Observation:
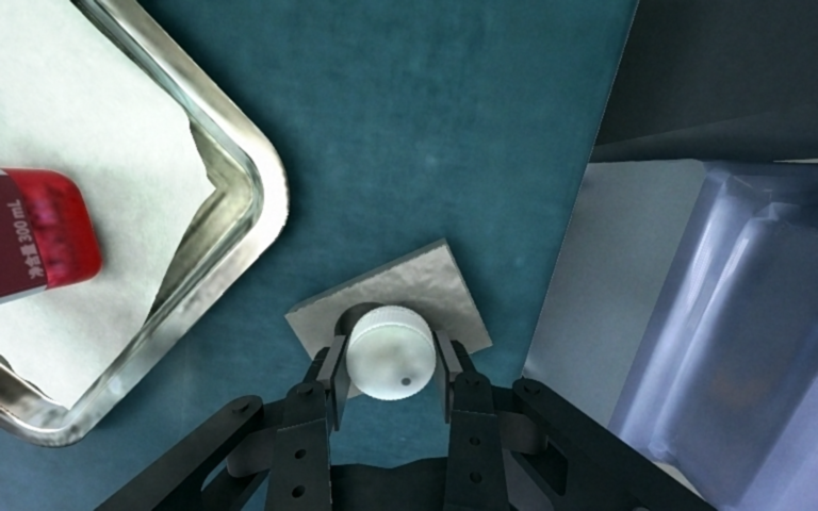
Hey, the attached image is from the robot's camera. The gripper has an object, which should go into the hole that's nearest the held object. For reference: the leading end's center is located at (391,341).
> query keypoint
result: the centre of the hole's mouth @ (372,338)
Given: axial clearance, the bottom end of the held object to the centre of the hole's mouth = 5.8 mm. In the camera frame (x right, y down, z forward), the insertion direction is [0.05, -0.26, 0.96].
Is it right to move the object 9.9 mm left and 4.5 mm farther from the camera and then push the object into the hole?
Not yet. Swing the object's tail end 6° left, pivoting on its leading end. Then make that move, and slide it straight in.
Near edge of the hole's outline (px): (381,303)
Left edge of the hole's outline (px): (334,328)
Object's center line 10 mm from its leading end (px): (391,353)
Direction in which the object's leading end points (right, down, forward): [-0.05, -0.28, 0.96]
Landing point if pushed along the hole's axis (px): (392,335)
